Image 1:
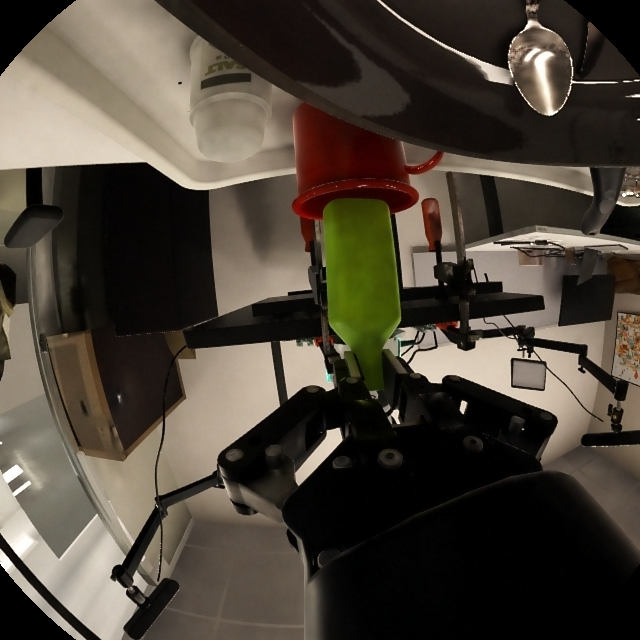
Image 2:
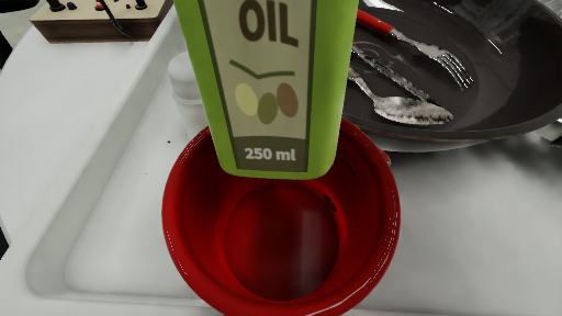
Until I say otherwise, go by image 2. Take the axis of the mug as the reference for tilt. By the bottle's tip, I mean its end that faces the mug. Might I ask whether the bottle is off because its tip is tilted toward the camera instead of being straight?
Yes
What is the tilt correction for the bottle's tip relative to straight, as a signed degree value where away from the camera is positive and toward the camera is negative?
+16°
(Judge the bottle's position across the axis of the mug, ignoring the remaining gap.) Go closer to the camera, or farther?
Closer.
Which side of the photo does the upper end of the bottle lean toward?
The left.
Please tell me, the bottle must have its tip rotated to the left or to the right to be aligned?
To the left.
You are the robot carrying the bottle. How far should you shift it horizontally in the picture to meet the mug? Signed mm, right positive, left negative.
+1.4 mm
